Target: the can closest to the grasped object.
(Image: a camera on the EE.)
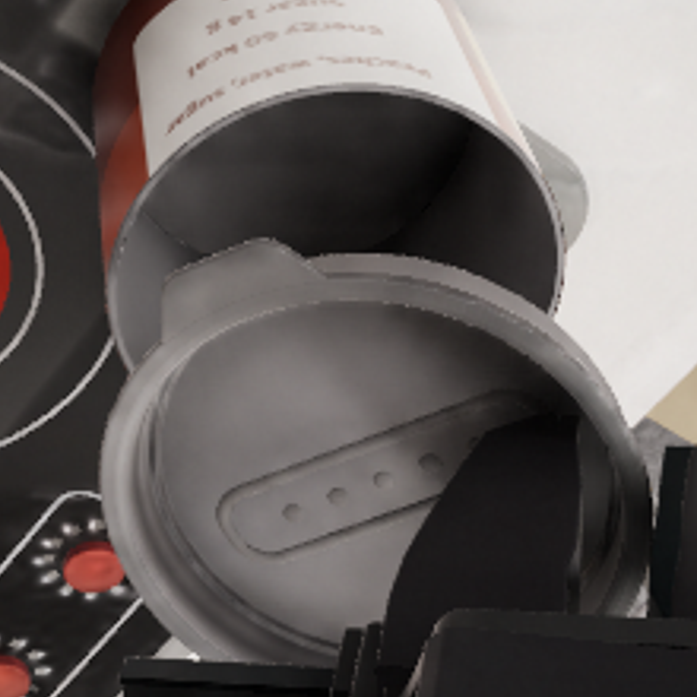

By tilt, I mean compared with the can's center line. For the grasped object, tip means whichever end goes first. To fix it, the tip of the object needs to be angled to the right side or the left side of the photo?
It needs to be angled to the left side.
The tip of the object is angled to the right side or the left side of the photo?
It is angled to the right side.
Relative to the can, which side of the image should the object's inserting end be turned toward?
Left
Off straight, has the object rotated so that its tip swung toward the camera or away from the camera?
Away from the camera
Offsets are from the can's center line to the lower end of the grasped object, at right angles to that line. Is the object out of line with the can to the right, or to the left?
left
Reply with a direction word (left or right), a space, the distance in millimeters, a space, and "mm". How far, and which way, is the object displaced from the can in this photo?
left 0.8 mm
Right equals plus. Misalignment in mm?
-0.8 mm
